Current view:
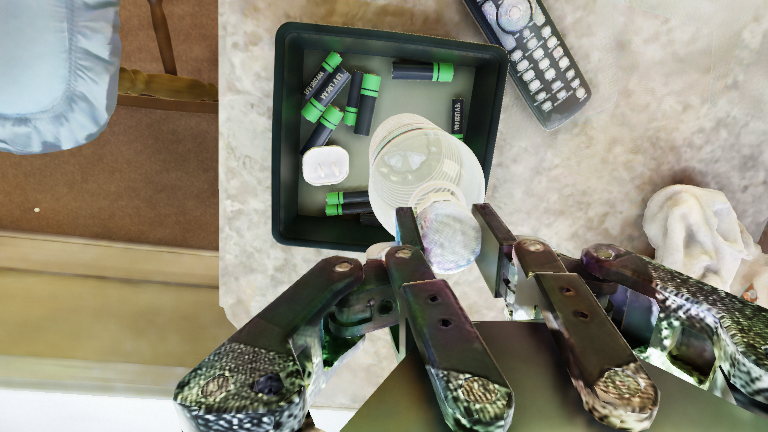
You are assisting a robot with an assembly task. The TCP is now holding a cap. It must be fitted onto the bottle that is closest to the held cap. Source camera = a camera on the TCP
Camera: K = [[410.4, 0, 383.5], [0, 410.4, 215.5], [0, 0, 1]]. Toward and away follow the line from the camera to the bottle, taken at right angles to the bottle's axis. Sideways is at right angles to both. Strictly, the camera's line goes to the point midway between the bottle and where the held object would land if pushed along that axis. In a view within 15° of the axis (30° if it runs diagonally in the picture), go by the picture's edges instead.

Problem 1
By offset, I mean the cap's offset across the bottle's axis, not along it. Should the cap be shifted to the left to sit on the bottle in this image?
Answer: No
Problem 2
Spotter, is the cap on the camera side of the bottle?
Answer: Yes
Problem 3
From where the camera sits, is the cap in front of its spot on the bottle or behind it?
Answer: in front
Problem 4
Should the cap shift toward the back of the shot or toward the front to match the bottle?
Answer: Toward the back
